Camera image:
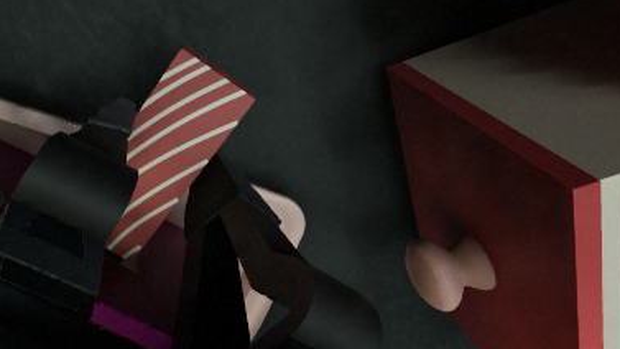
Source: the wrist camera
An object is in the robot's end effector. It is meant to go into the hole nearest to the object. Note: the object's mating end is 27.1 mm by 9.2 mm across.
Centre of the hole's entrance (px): (96, 244)
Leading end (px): (100, 236)
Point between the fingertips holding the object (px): (162, 141)
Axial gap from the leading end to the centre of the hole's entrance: 3 mm
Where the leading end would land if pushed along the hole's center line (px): (96, 242)
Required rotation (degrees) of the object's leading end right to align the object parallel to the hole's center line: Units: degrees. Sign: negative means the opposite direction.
+1.2
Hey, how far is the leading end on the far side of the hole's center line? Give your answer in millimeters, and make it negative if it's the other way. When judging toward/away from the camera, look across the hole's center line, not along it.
+1
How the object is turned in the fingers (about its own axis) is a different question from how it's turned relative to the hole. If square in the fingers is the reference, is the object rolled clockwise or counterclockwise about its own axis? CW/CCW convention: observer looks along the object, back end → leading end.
Clockwise
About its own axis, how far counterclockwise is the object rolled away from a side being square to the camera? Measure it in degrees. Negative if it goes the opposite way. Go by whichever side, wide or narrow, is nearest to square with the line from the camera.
+7.8
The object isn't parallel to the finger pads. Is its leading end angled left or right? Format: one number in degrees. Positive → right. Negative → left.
0.0
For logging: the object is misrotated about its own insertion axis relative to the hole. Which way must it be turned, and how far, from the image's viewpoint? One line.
counterclockwise 11.5 degrees
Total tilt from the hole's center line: 1.2 degrees
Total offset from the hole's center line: 1 mm
